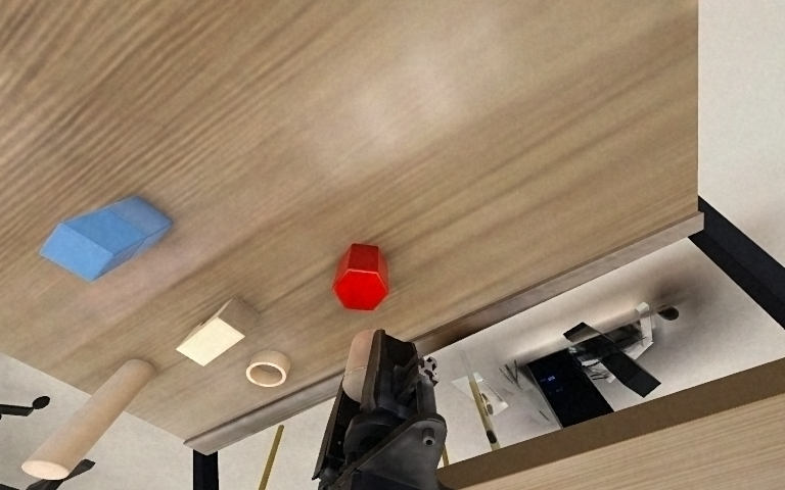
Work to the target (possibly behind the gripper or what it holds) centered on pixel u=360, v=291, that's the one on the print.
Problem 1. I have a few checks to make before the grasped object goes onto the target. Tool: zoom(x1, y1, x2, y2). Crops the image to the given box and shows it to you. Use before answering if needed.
zoom(310, 200, 470, 360)
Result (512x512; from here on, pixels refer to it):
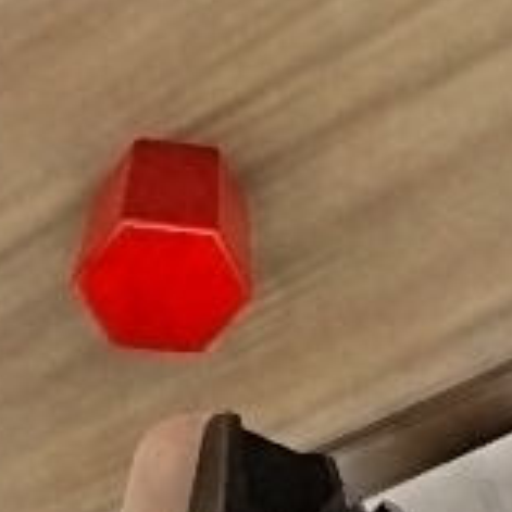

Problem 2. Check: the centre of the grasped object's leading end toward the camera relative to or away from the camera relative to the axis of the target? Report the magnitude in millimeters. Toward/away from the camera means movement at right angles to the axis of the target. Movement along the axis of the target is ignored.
Away, 14.8 mm

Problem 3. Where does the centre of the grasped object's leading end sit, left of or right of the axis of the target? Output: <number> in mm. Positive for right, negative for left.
11.4

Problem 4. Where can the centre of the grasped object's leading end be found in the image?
(205, 465)

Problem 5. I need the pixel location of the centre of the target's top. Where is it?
(163, 292)

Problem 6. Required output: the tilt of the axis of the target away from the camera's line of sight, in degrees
38 deg

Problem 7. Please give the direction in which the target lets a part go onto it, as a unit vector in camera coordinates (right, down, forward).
[-0.04, -0.47, 0.88]

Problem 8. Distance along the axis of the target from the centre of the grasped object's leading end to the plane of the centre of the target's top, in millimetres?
36.2 mm

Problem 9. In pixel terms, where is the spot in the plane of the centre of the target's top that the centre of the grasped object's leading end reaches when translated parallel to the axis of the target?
(208, 343)
